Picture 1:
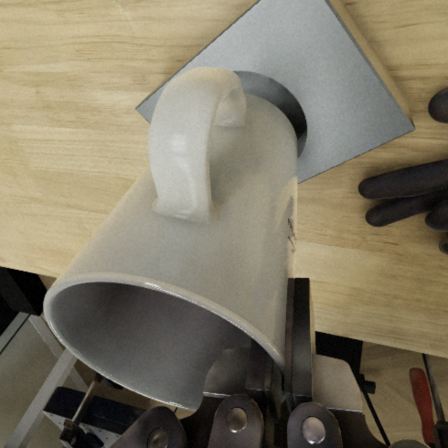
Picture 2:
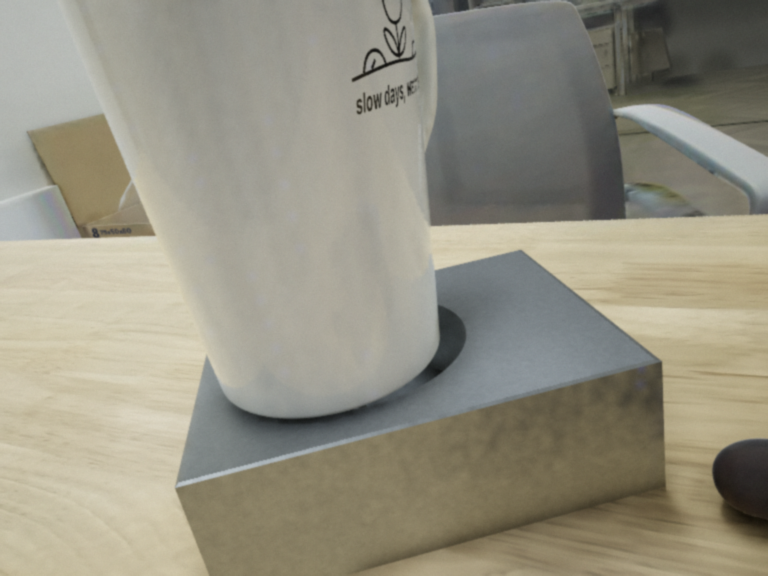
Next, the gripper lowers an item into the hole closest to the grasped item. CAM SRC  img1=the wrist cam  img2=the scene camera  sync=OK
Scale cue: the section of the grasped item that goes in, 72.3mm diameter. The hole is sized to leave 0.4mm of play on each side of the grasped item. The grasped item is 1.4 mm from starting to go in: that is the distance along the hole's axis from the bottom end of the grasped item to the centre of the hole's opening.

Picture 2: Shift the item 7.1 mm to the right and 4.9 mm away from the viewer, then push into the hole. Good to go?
Yes. It's already straight, so go ahead.
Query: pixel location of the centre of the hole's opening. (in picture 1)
(244, 129)
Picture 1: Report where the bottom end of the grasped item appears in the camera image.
(240, 142)
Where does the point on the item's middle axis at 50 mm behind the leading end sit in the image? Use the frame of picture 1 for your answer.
(219, 198)
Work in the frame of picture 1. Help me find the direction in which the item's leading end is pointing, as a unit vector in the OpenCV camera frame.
[0.24, -0.59, 0.77]
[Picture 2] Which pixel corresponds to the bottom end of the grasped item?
(331, 355)
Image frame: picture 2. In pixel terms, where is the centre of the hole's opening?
(352, 347)
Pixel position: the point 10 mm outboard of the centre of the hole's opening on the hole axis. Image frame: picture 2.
(346, 319)
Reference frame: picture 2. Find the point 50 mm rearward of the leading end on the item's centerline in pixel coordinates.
(294, 202)
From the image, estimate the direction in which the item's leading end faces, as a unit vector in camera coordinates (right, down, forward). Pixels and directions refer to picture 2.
[0.18, 0.90, 0.40]
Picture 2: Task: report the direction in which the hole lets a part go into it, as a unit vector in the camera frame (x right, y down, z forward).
[0.19, 0.91, 0.37]
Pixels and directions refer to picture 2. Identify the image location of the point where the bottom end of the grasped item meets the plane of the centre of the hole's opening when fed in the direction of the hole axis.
(332, 359)
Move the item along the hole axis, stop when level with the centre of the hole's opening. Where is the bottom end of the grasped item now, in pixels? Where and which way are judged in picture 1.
(240, 141)
